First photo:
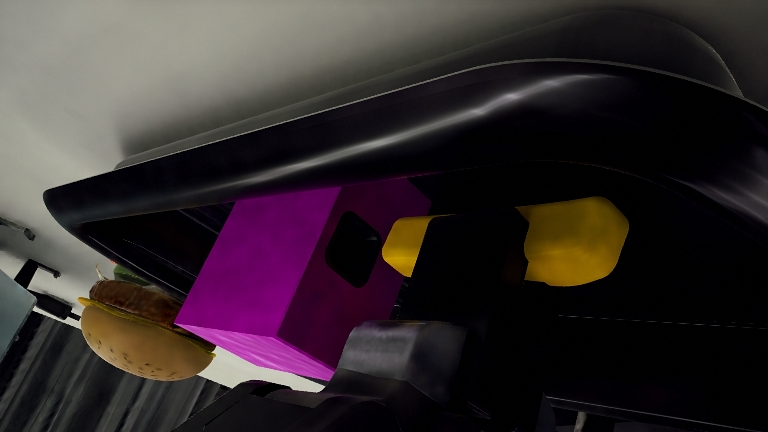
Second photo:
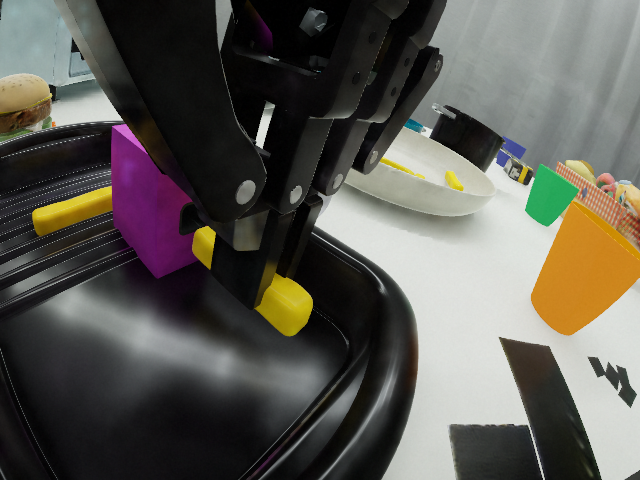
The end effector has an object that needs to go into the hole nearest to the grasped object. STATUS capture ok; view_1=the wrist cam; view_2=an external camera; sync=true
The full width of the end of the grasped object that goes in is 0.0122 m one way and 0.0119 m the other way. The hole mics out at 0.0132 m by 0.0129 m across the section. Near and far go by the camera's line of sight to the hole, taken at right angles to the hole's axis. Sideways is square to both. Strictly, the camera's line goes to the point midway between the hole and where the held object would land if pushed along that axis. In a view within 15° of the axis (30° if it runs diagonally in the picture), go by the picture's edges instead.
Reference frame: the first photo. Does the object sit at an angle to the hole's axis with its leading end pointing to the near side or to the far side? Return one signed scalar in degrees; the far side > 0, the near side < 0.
0

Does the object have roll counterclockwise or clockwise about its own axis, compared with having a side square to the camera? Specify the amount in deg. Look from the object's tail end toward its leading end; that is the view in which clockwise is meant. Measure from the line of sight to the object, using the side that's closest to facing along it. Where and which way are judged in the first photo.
33 degrees clockwise

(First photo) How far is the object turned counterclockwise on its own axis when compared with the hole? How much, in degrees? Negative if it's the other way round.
-2

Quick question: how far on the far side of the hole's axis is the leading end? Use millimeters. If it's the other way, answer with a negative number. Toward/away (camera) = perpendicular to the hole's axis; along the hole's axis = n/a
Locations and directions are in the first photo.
4.2

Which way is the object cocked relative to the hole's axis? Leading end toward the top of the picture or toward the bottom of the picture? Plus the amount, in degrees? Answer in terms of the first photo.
0 degrees

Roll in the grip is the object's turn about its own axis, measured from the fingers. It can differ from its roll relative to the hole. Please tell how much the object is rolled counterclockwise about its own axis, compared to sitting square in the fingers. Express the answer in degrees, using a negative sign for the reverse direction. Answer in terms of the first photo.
-2
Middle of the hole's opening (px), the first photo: (354, 249)
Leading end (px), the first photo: (396, 248)
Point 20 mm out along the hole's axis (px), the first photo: (416, 247)
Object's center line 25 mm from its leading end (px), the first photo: (483, 245)
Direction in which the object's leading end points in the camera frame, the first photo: [-0.70, 0.06, 0.71]
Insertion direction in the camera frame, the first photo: [-0.70, 0.06, 0.71]
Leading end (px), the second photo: (200, 235)
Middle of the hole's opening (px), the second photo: (194, 217)
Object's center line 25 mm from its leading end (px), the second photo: (243, 271)
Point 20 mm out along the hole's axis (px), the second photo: (224, 241)
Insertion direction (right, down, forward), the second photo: [-0.78, -0.51, 0.35]
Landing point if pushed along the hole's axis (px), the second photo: (186, 223)
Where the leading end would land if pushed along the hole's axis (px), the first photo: (367, 249)
